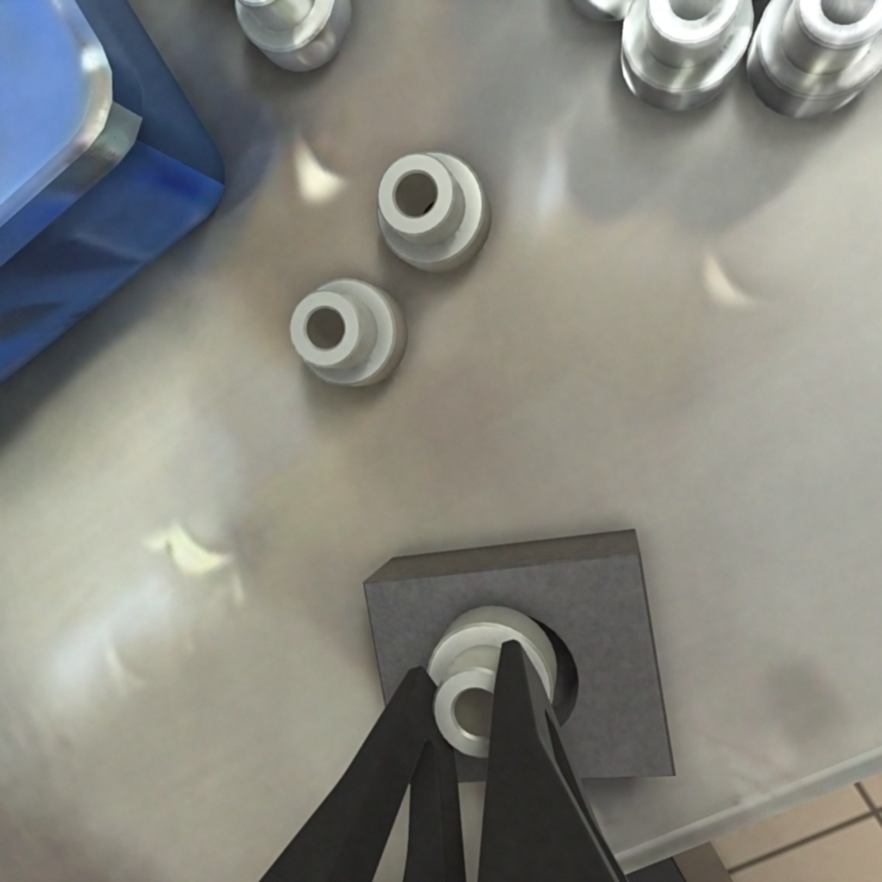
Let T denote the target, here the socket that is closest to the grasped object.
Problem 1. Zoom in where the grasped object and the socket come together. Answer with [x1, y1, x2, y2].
[330, 460, 650, 780]
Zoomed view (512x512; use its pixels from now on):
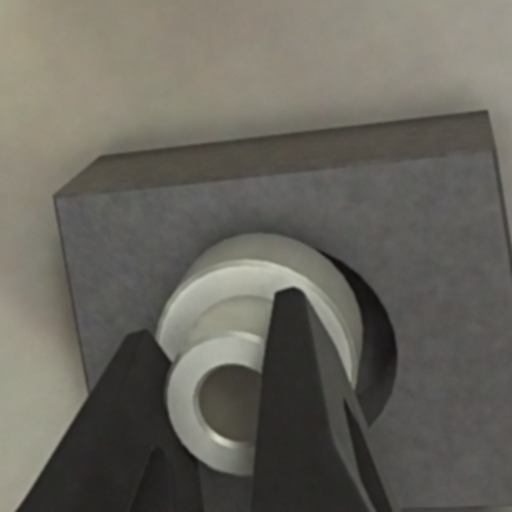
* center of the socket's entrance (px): [286, 349]
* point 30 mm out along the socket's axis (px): [254, 448]
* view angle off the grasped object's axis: 24.6°

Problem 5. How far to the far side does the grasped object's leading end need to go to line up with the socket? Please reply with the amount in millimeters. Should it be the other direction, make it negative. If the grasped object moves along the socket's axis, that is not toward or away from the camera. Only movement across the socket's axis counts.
3

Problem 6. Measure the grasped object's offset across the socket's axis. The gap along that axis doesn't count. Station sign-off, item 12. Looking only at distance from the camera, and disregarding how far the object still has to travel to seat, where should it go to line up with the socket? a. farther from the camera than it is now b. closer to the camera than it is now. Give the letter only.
a
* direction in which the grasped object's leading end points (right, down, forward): [0.23, -0.08, 0.97]

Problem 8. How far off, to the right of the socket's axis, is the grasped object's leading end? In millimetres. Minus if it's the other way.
-4

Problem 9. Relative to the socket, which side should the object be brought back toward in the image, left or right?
Right
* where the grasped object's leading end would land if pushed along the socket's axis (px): [268, 321]

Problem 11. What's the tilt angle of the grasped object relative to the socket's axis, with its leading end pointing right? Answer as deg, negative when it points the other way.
0.0
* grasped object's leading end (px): [266, 326]
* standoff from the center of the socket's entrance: 2 mm
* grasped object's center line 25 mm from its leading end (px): [237, 402]
